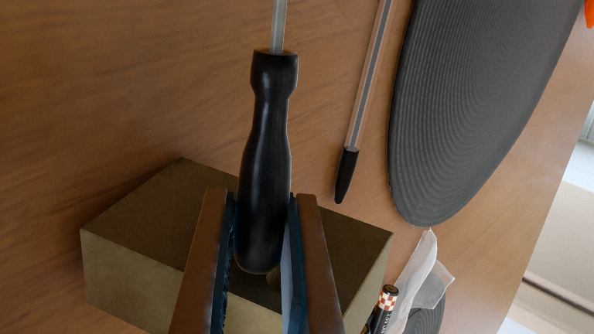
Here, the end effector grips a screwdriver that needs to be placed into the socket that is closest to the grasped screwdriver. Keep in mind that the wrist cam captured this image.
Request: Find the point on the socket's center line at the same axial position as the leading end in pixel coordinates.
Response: [293, 271]
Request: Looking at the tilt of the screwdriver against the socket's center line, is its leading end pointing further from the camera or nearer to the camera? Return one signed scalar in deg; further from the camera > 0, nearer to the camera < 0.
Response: -9
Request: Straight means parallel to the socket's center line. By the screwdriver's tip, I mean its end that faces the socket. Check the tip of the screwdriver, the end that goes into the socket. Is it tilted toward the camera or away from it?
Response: Toward the camera
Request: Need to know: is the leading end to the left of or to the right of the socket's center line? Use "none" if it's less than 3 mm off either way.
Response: left
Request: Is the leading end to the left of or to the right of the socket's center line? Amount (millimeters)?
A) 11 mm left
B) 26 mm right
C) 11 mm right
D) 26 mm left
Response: A
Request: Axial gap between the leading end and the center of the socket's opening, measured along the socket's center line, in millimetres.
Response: 3 mm
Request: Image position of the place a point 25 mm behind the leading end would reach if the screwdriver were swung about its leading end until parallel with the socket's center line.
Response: [263, 199]
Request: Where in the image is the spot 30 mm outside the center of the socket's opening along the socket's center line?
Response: [303, 198]
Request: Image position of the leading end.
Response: [256, 267]
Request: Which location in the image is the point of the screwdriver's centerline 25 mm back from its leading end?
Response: [263, 192]
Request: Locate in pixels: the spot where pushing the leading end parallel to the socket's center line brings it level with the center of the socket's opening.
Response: [256, 274]
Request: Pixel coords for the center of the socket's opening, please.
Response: [292, 278]
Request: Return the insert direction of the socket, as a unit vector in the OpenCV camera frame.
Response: [-0.11, 0.85, 0.52]
